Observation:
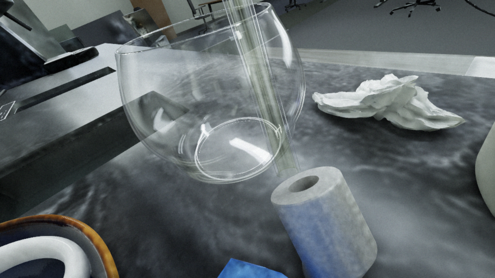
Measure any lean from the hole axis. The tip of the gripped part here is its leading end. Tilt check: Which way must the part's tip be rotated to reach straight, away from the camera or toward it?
The tip must be rotated 8° toward the camera.
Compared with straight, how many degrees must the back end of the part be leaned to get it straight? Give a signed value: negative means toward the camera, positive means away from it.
+8°
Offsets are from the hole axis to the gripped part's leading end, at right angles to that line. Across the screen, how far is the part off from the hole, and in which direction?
3.4 mm to the left
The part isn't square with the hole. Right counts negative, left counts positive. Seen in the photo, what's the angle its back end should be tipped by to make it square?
10°
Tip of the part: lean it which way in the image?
Right
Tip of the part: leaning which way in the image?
Left
